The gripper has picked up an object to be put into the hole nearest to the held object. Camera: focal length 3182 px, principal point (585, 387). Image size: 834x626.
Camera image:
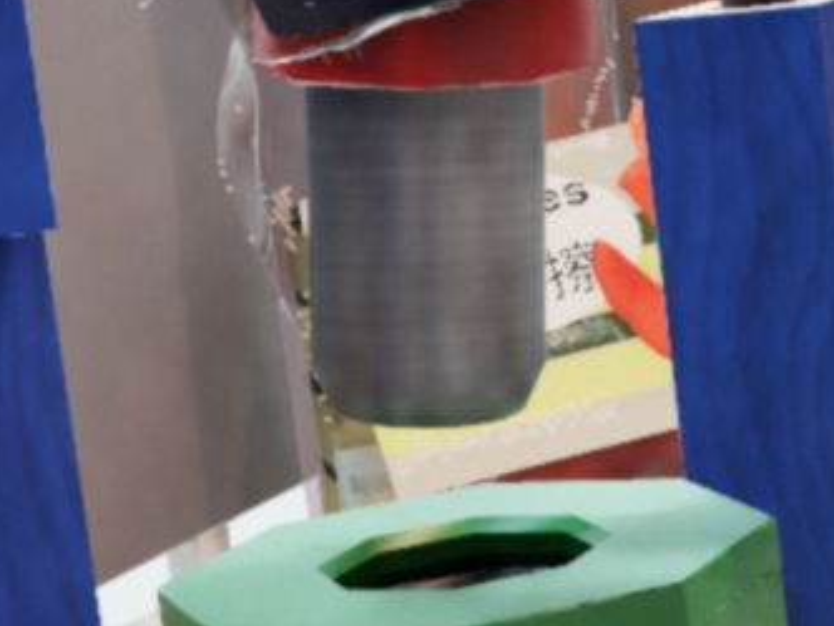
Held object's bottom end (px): (429, 407)
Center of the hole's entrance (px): (462, 554)
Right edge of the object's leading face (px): (531, 405)
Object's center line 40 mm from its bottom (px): (423, 31)
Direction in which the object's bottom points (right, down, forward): [0.00, 0.98, 0.22]
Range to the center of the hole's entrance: 34.1 cm
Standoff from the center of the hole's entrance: 16.1 mm
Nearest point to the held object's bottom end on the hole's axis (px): (443, 407)
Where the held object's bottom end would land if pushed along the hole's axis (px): (448, 553)
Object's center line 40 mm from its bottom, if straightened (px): (380, 32)

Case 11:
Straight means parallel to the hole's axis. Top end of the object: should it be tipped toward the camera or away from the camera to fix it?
away

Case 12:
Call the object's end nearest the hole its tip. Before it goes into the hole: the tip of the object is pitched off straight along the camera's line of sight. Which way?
Away from the lens

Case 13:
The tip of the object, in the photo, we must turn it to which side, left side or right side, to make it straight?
right

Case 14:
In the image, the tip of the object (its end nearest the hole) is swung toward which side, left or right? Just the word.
left

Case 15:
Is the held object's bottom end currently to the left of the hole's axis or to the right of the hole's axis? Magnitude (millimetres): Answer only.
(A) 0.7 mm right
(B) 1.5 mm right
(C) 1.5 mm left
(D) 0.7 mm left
C

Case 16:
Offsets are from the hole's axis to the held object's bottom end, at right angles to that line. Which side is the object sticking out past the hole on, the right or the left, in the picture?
left
